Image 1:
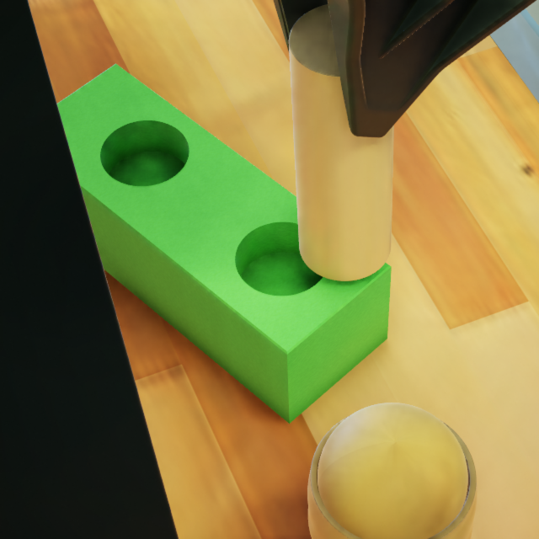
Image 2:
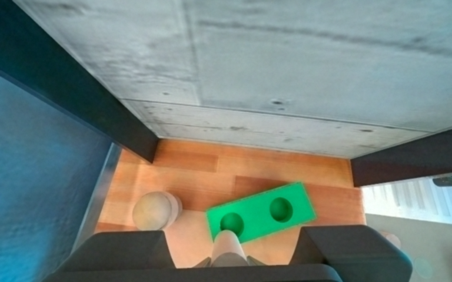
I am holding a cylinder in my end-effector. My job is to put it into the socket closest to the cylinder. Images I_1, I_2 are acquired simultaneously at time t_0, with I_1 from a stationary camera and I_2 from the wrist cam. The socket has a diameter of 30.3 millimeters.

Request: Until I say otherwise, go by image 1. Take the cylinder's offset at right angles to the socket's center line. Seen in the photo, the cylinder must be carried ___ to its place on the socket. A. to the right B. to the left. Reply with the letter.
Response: B

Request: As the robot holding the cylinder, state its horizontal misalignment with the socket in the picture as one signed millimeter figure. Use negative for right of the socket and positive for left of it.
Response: -20.2 mm

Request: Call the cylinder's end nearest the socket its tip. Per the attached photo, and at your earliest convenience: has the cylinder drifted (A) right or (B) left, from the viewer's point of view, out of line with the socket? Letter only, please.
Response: A

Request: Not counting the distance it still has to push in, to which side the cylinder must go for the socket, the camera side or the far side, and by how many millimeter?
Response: To the camera side, 3.3 mm.

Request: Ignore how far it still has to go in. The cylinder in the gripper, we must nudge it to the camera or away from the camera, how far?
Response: To the camera, 3.3 mm.
